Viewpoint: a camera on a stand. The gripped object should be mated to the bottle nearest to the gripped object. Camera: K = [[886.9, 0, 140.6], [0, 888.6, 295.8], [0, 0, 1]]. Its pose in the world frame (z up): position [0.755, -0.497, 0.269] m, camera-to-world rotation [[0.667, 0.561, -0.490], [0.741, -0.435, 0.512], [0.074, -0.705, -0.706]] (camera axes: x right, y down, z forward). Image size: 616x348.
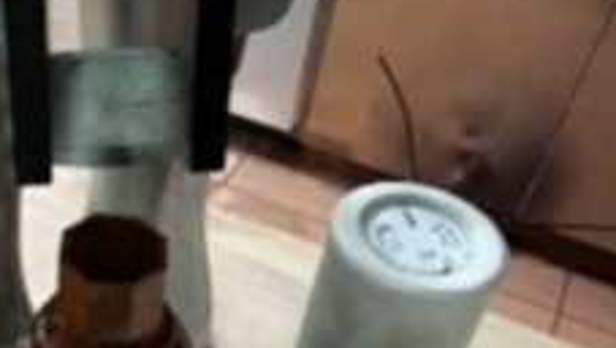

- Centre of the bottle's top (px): (113, 248)
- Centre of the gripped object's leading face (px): (115, 156)
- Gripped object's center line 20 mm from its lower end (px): (112, 52)
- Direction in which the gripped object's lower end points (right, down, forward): [0.02, 0.95, 0.30]
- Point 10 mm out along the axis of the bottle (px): (116, 212)
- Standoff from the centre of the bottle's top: 20.6 mm
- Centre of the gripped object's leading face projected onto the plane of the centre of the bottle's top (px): (110, 235)
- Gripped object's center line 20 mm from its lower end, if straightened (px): (121, 67)
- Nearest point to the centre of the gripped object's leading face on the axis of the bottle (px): (119, 170)
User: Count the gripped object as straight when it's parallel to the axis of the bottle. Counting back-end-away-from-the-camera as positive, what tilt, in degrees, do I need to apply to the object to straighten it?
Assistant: -28 degrees
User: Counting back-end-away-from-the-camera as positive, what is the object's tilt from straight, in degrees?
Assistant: 28 degrees
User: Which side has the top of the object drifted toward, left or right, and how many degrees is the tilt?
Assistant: Left, 6°
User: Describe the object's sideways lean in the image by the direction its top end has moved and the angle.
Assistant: Left, 6°
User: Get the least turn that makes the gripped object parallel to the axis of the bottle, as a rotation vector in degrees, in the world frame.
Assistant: [15, 24, 0]
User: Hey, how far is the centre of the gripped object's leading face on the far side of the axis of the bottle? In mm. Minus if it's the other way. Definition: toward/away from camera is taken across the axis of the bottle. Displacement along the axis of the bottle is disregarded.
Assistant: 4.3
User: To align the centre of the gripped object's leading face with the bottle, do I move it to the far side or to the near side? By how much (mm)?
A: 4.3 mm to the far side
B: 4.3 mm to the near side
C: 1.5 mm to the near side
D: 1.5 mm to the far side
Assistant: B
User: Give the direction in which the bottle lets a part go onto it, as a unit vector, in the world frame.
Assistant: [0.00, 0.00, -1.00]
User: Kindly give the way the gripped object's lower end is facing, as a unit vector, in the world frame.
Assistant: [0.41, -0.24, -0.88]
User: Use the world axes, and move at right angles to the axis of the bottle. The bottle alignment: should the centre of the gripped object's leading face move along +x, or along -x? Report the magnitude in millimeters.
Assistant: +x, 3.8 mm
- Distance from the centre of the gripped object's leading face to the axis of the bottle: 4.4 mm
